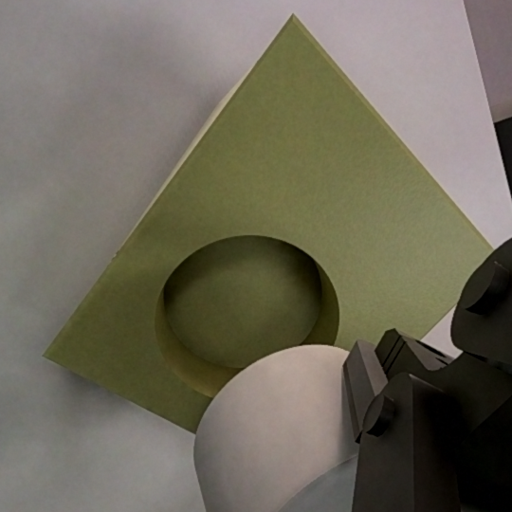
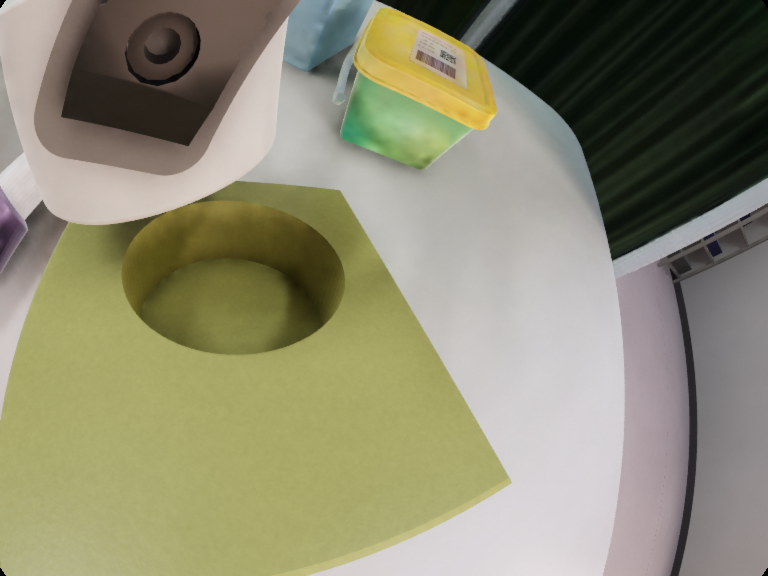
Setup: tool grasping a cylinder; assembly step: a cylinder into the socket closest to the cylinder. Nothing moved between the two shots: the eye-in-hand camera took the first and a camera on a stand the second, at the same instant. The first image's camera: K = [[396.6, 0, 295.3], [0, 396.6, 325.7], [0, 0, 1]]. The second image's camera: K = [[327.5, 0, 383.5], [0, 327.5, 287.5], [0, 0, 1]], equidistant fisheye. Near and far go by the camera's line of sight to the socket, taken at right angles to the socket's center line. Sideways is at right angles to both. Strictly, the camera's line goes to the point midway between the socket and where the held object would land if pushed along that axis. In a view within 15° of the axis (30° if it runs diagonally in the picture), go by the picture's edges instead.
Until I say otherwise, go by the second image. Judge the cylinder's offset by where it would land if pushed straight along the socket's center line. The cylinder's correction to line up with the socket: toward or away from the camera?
Toward

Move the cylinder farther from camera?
No

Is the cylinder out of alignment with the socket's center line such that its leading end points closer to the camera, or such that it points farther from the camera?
farther

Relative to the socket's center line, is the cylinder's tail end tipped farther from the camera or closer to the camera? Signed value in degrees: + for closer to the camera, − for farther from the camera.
7
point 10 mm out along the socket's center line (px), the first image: (254, 342)
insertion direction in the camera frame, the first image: [-0.19, -0.42, 0.89]
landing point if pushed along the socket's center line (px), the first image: (280, 384)
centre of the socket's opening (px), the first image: (251, 326)
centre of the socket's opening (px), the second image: (234, 258)
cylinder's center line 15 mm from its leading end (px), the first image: (316, 470)
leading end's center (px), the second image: (155, 144)
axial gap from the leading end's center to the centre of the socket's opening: 23.0 mm
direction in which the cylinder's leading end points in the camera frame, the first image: [-0.39, -0.42, 0.82]

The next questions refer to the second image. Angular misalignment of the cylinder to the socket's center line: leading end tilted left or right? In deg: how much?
10 deg right

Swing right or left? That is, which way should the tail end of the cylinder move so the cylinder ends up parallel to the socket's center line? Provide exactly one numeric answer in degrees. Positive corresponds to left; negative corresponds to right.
-10
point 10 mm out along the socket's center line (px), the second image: (238, 222)
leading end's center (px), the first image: (292, 430)
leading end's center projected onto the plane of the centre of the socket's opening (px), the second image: (156, 232)

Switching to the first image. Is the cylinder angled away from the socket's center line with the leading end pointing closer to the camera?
yes

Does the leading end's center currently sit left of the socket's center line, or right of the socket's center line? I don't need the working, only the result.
right
